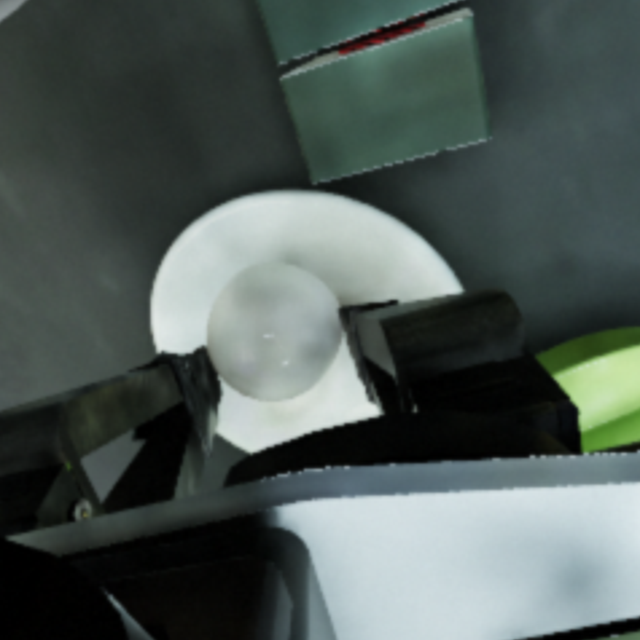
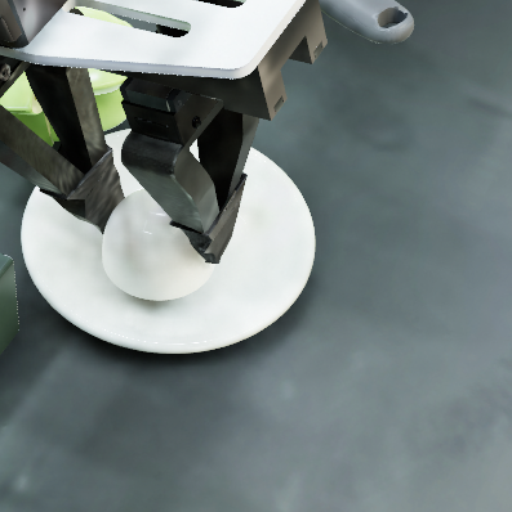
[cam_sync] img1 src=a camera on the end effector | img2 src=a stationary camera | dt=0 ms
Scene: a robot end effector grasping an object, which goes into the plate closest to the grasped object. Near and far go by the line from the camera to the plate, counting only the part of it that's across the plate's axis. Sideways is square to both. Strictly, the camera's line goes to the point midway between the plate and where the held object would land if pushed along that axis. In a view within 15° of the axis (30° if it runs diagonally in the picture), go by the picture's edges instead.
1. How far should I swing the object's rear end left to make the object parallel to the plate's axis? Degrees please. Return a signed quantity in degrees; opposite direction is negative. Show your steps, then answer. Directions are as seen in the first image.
Leading end at (279, 320)
20 mm back along its center line: (262, 358)
If it were straight, that would be at (260, 358)
The difference has a component of 2.1 px right
At about 3.82 px/mm, that's 2.1 / 3.82 = 0.5 mm
Its rear end leans asin(0.5 / 20) = 1° that way, so its leading end points left
Answer: +1
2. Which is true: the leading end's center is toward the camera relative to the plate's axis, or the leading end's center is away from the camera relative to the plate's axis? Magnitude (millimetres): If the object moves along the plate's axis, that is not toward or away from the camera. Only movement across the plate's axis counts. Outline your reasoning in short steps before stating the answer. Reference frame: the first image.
The first image: leading end at (279, 320), plate at (304, 353)
The second image: leading end at (159, 258), plate at (170, 232)
Let g be the gap along the axis, d the offset away from the first image's camera, and s the offset to the right in the first image
s ≈ -10.6 mm
In the first image it looks -6.2 mm out along the axis: 0.59 g + 0.81 d + 0.04 s = -6.2
In the second image it looks -3.4 mm across the axis (right is positive): 0.92 d - 0.39 s = -3.4
Solving: g = 1.5 mm, d = -8.2 mm
Answer: Toward, 8.2 mm
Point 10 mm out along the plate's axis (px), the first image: (296, 372)
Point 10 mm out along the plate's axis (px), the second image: (171, 212)
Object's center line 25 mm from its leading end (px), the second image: (158, 207)
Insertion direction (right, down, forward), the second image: [-0.06, 0.58, 0.81]
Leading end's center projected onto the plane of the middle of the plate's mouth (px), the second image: (159, 261)
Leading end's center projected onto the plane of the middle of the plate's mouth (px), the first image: (281, 318)
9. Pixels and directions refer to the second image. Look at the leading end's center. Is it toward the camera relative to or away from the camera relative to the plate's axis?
Toward
